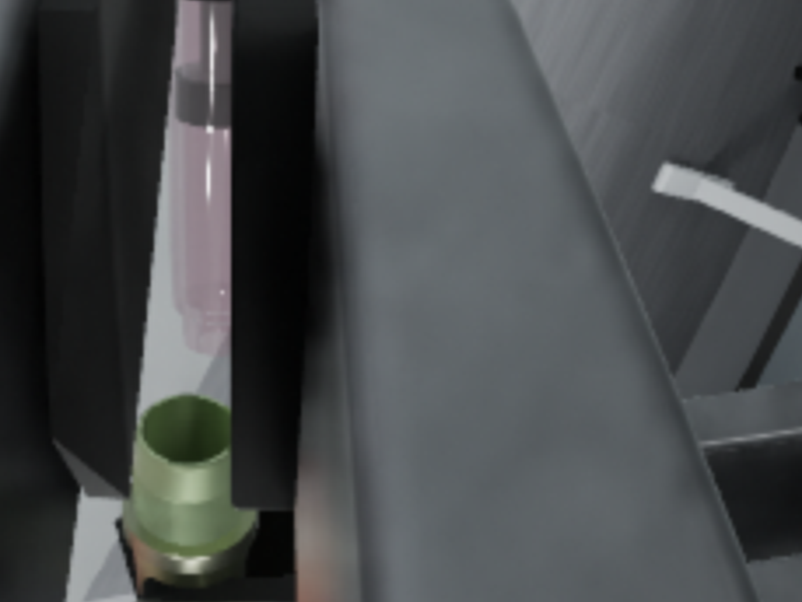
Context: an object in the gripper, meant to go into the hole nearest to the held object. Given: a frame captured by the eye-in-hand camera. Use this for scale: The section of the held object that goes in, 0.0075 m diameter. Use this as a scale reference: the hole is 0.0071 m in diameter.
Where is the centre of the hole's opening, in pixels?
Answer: (188, 429)
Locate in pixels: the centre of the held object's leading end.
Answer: (217, 339)
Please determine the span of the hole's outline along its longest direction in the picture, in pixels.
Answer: 93 px
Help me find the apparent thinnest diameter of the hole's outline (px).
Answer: 67 px
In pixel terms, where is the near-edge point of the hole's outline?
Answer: (188, 463)
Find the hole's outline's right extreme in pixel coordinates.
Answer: (235, 429)
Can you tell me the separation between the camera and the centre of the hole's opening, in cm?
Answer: 10.6 cm
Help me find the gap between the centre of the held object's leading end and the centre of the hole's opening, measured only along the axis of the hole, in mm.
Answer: 3 mm
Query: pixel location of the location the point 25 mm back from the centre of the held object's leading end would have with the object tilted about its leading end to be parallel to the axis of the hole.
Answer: (218, 88)
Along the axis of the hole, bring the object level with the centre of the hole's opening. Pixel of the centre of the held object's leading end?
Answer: (217, 368)
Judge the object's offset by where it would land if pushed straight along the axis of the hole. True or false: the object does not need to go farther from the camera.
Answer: True
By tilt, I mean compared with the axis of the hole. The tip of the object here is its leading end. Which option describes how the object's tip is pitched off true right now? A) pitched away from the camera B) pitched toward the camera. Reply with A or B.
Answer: B
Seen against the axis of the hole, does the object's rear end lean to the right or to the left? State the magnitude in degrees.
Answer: 0°
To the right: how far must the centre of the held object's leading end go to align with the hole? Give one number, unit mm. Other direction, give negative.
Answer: -2
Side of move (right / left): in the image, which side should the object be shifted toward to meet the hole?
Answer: Left
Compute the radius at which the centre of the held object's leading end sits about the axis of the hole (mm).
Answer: 7 mm
